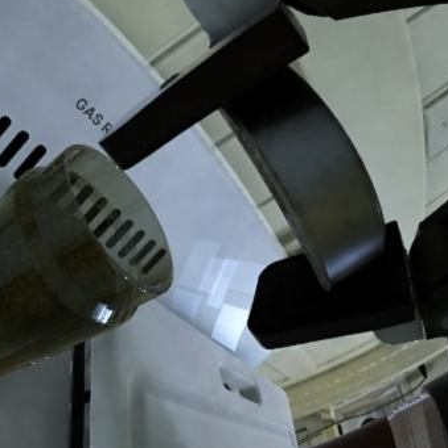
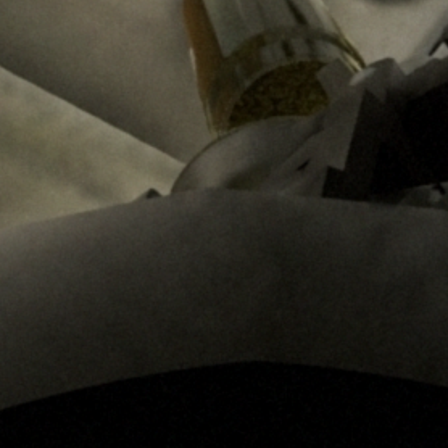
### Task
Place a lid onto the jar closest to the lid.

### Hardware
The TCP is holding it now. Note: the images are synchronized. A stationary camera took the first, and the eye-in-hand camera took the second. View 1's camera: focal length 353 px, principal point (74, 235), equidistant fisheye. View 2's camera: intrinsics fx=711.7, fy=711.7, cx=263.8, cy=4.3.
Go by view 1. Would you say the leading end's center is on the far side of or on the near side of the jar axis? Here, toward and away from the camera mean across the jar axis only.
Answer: near side
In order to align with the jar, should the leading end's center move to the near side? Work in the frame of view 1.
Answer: no
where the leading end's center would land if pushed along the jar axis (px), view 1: (148, 260)
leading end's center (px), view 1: (270, 187)
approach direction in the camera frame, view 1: [-0.71, 0.49, 0.51]
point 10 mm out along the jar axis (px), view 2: (311, 151)
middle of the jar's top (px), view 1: (125, 214)
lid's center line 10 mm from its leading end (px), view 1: (310, 161)
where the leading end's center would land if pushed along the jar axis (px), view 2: (253, 132)
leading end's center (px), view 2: (278, 212)
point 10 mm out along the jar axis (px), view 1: (160, 191)
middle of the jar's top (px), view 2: (301, 129)
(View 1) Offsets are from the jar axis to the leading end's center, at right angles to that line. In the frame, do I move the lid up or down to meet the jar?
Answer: up
